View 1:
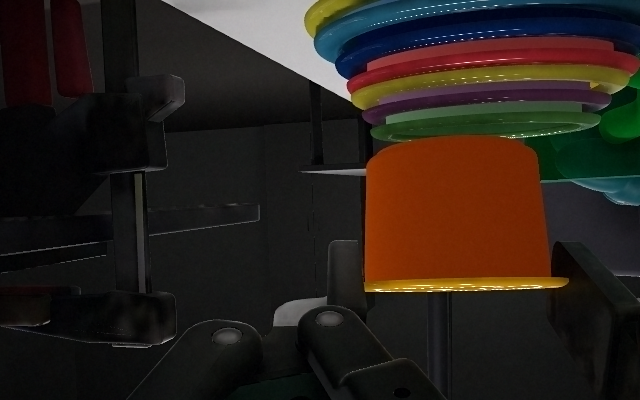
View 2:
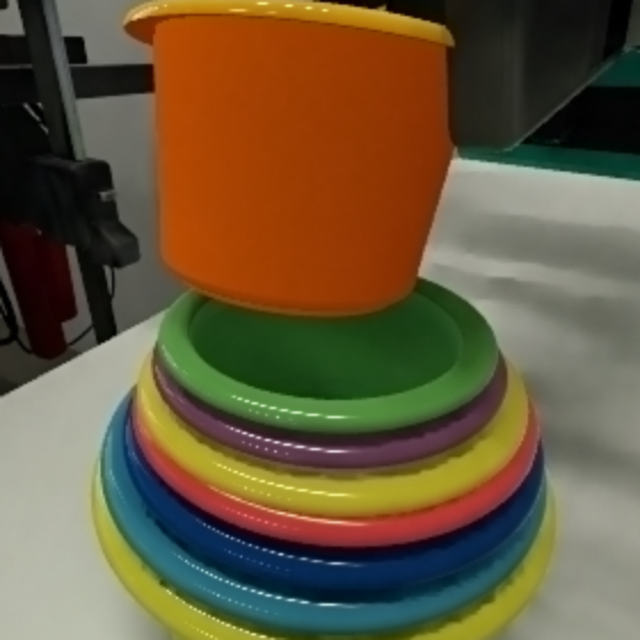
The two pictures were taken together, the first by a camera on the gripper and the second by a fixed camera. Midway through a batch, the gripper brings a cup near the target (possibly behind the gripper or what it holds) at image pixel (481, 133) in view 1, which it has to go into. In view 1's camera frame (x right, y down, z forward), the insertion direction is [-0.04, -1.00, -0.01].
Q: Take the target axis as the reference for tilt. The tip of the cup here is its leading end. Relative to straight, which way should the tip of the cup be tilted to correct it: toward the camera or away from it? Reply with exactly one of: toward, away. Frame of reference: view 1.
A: toward

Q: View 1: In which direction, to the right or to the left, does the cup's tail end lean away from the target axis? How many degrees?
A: Right, 1.0 deg
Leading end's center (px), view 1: [449, 153]
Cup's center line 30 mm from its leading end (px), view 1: [455, 273]
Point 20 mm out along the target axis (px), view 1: [484, 213]
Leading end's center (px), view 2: [286, 278]
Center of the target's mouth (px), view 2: [324, 315]
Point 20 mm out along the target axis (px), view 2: [331, 191]
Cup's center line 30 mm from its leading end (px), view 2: [311, 76]
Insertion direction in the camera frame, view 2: [0.00, 0.84, 0.54]
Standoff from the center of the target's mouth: 4.5 mm
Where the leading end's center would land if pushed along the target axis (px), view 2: [286, 302]
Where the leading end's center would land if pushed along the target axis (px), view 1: [448, 135]

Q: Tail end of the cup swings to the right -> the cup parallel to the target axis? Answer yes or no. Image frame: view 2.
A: No

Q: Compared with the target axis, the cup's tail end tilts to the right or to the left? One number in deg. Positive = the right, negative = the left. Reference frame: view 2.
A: 5.9

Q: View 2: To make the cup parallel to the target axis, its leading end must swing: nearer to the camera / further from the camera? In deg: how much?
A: Further, 7.4 deg

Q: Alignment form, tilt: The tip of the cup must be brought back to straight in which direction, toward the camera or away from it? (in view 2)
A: The tip must be brought back 7.4° away from the camera.

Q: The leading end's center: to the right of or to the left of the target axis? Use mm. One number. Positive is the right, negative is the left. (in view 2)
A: -6.5

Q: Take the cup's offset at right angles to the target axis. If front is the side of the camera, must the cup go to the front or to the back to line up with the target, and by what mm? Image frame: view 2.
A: To the front, 4.7 mm.

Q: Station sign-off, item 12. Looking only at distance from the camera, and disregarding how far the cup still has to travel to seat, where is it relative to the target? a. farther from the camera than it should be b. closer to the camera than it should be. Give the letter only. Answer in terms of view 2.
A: a
